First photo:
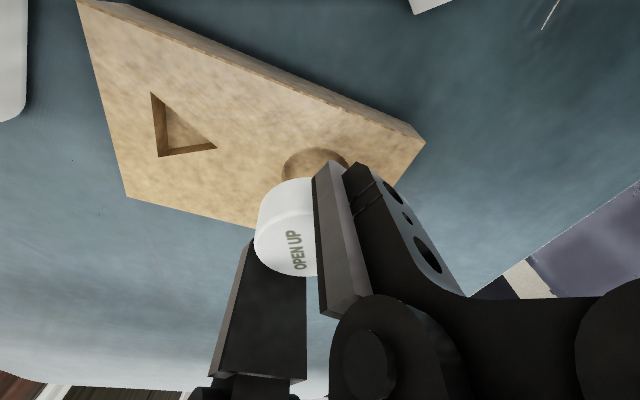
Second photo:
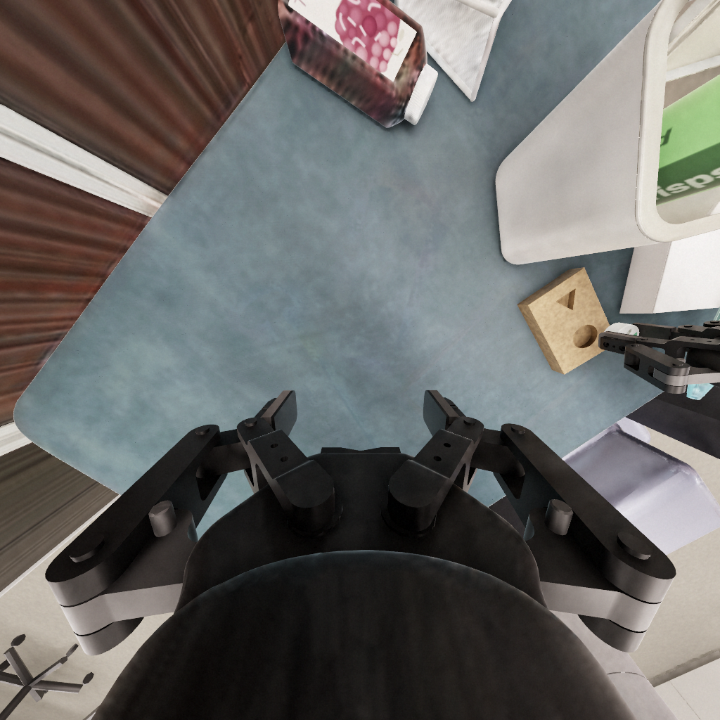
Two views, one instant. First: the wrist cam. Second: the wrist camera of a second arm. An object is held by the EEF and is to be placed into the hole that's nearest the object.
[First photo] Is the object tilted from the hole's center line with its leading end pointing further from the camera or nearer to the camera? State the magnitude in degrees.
Nearer, 1°

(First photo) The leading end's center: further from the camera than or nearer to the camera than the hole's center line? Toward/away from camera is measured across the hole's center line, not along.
Nearer
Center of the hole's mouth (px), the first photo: (316, 179)
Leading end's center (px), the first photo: (307, 215)
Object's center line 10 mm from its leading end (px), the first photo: (308, 239)
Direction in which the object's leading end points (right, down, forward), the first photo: [-0.07, -0.65, 0.76]
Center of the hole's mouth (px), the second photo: (585, 336)
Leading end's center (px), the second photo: (613, 334)
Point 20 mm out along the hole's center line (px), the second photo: (600, 339)
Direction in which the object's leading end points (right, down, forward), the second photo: [-0.06, -0.33, 0.94]
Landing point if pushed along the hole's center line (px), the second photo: (588, 331)
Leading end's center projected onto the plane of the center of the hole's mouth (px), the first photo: (311, 165)

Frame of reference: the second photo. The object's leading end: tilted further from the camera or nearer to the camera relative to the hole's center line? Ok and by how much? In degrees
Nearer, 4°
